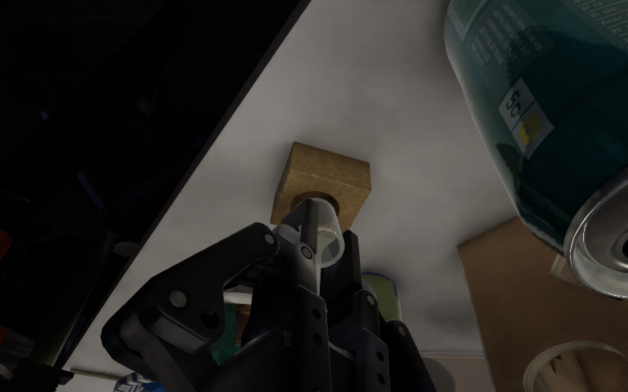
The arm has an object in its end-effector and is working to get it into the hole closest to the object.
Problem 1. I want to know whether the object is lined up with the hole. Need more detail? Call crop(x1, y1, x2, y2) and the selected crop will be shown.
crop(240, 140, 410, 310)
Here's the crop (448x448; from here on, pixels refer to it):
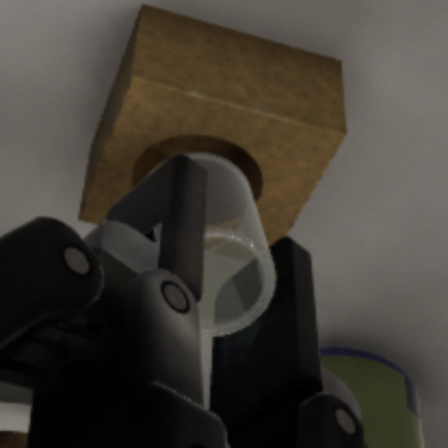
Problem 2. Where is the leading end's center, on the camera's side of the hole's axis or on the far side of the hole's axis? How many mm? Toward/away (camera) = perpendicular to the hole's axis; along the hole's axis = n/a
Camera's side, 1.6 mm
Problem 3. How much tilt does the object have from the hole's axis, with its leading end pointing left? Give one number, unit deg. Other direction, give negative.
8
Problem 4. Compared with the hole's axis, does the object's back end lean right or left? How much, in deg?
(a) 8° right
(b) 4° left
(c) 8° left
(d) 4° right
a
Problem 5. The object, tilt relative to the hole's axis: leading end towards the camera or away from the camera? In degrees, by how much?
Away, 21°
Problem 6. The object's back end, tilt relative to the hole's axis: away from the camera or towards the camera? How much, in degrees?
Towards, 21°
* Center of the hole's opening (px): (196, 182)
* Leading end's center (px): (194, 204)
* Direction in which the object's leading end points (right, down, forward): [-0.11, -0.41, 0.91]
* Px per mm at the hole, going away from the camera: 3.2
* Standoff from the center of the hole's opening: 8.1 mm
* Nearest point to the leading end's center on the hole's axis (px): (194, 210)
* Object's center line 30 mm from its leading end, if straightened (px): (185, 322)
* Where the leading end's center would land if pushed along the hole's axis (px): (196, 176)
